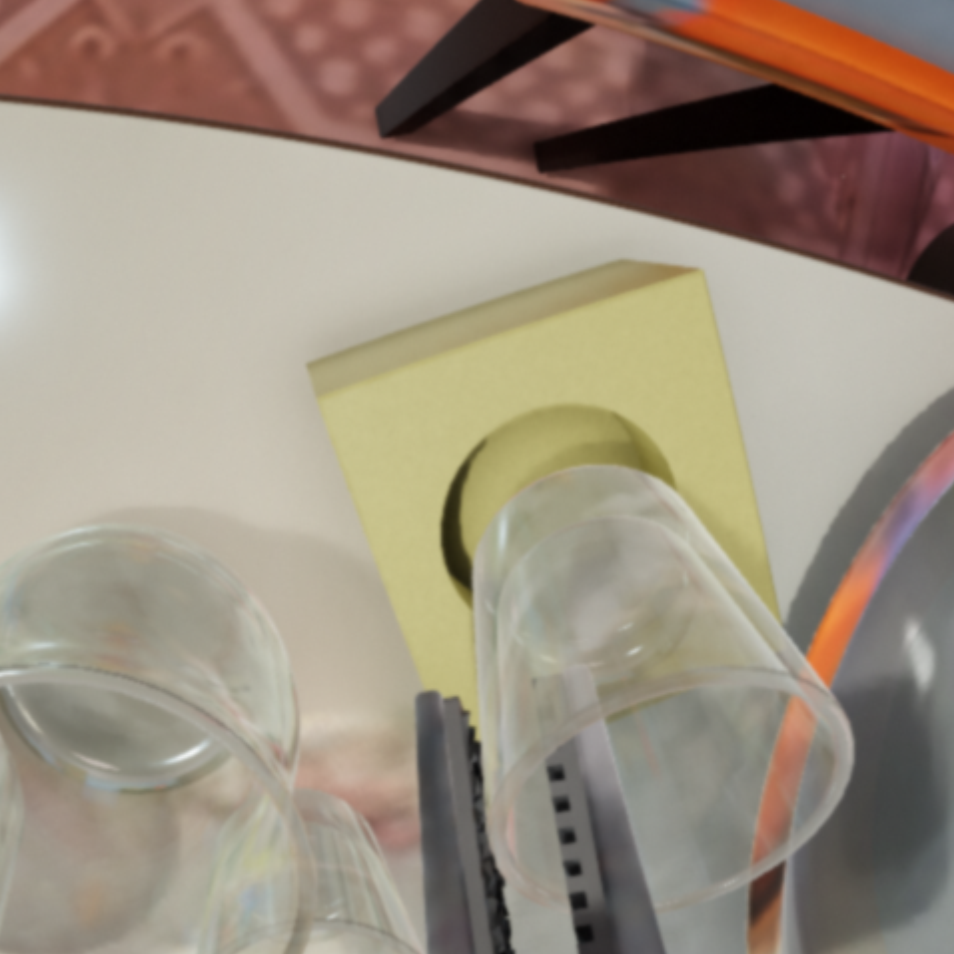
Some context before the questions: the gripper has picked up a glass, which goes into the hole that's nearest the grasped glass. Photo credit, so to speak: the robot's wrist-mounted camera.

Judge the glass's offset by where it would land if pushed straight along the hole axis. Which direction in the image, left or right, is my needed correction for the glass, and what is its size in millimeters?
Left, 1.5 mm
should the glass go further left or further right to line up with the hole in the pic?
further left
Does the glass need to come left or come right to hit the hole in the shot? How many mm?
Left, 1.5 mm
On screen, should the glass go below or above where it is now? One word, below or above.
above
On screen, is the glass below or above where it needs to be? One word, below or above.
below
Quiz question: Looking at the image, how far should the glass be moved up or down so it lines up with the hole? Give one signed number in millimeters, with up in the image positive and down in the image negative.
+3.5 mm
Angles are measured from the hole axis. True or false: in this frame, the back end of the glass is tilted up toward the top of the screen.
False
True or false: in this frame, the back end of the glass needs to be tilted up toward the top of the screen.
True
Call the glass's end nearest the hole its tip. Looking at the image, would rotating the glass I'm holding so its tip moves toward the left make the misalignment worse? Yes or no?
No
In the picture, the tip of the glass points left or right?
right
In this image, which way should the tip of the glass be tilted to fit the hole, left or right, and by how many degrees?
Left, 4 degrees
